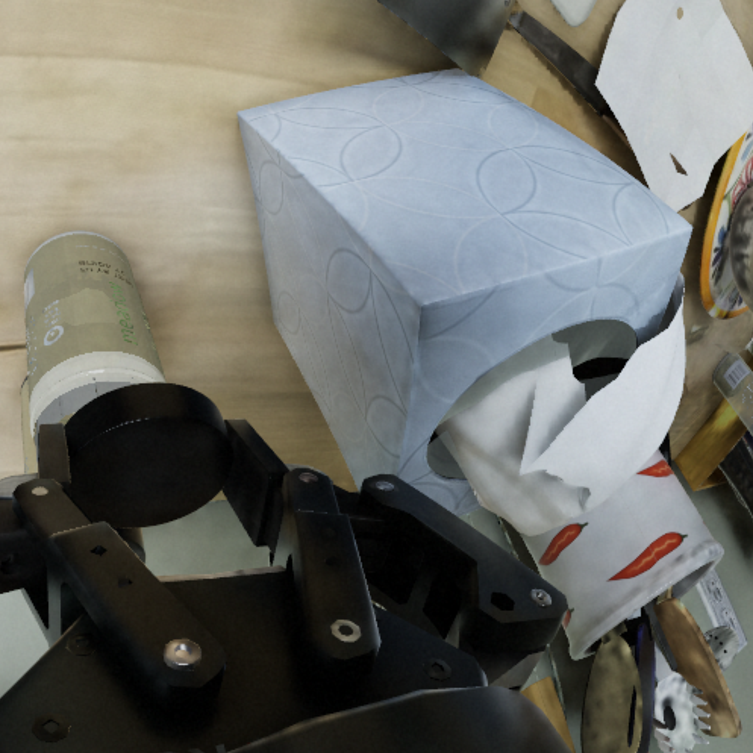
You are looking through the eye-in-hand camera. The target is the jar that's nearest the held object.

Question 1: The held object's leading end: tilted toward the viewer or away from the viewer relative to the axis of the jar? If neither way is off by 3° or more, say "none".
none
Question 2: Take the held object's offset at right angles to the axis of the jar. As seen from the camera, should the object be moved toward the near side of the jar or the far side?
far
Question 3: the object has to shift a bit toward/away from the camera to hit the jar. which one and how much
away, 6.0 mm
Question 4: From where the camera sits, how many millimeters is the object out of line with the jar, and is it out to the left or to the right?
10.6 mm, to the right
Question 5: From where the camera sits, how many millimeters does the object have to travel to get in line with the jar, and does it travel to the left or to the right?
10.6 mm, to the left
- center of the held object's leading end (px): [141, 445]
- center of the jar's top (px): [107, 450]
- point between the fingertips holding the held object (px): [141, 447]
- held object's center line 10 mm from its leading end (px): [147, 471]
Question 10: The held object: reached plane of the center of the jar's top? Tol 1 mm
no
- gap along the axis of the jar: 5.8 mm
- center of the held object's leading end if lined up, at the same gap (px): [109, 464]
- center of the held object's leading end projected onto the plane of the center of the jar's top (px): [138, 430]
